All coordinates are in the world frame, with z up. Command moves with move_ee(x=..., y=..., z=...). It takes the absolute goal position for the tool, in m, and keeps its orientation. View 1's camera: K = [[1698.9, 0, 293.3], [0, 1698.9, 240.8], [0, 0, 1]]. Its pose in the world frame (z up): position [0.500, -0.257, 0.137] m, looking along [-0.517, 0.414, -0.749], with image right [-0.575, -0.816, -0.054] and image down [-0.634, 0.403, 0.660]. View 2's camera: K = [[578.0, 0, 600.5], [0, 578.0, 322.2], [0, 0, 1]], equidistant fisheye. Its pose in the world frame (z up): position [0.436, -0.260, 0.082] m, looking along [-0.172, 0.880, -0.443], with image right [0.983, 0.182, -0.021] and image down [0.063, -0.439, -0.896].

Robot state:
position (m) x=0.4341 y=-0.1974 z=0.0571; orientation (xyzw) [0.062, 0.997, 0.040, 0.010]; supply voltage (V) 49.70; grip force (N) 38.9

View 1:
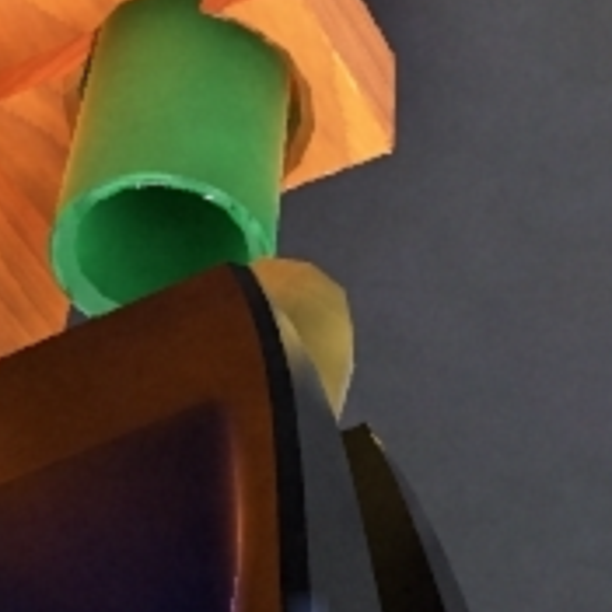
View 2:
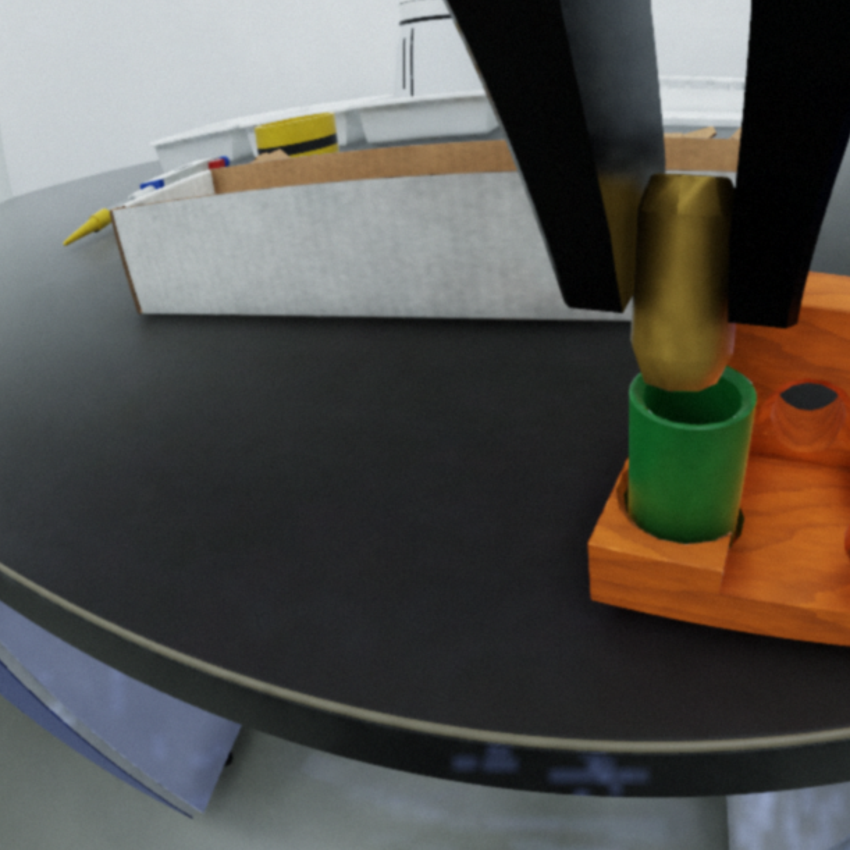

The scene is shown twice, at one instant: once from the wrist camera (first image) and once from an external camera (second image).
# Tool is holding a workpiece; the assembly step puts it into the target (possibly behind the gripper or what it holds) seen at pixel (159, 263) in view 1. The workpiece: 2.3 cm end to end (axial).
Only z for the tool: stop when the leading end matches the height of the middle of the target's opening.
move_ee(x=0.4341, y=-0.1974, z=0.0481)
